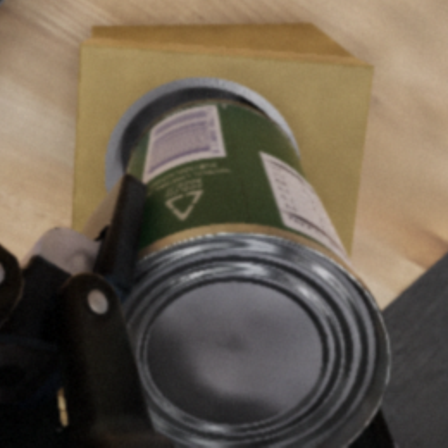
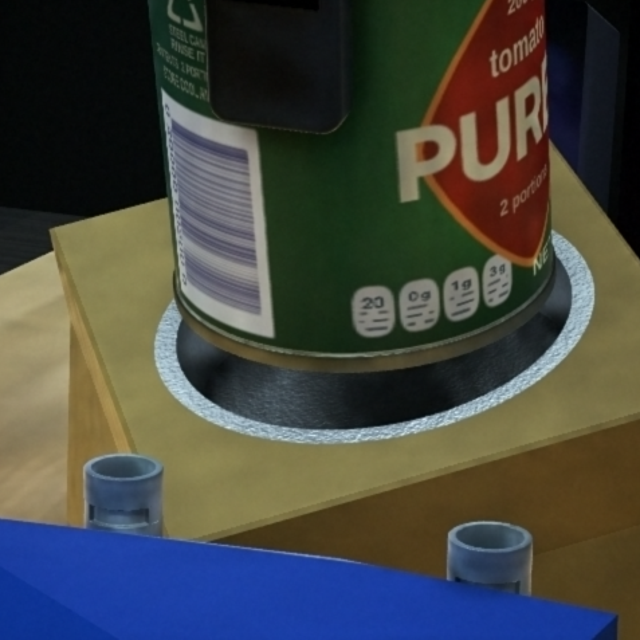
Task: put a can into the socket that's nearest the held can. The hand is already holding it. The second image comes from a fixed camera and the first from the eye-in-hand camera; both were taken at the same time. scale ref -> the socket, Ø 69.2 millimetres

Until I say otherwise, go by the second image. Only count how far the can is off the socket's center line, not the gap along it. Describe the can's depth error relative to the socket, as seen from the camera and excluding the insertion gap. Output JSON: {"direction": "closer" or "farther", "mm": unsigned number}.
{"direction": "farther", "mm": 4.4}
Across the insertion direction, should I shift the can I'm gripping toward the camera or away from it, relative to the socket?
I should shift it toward the camera.
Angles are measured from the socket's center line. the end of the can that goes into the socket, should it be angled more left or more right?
right
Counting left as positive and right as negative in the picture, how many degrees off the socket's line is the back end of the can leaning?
-6°
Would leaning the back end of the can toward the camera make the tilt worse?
No
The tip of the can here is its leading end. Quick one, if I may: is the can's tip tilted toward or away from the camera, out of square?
Toward
